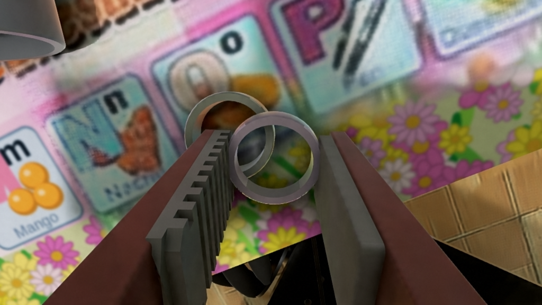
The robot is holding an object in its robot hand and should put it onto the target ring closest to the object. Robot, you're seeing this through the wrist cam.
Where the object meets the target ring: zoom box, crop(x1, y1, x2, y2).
crop(140, 0, 420, 280)
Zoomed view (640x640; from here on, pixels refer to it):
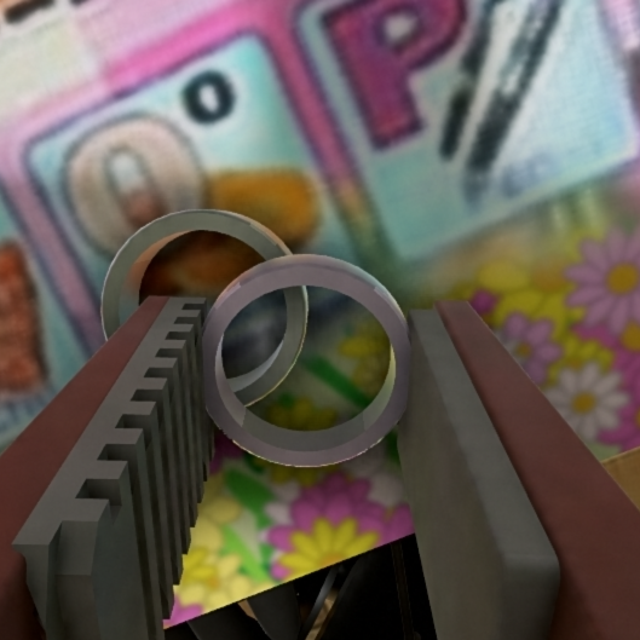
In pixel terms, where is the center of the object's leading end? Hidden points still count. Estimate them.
(305, 356)
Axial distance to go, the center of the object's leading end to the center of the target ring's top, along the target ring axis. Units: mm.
Can't tell exactly from nearly end-on: about 0 to 5 mm. A look from the side would help.
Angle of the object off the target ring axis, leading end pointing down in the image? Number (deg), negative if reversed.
-9
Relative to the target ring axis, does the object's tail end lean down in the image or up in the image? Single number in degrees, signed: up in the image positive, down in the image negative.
-9
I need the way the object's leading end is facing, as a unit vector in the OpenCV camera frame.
[0.03, -0.36, 0.93]
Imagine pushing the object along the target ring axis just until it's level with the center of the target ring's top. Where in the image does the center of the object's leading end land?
(306, 352)
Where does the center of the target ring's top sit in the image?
(202, 315)
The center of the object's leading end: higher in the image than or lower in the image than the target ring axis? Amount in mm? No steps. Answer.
lower, 4.3 mm
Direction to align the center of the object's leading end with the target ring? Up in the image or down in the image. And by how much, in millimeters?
up, 4.3 mm
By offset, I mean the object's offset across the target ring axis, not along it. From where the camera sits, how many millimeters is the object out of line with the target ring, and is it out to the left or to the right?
12.2 mm, to the right
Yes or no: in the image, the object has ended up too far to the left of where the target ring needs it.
No
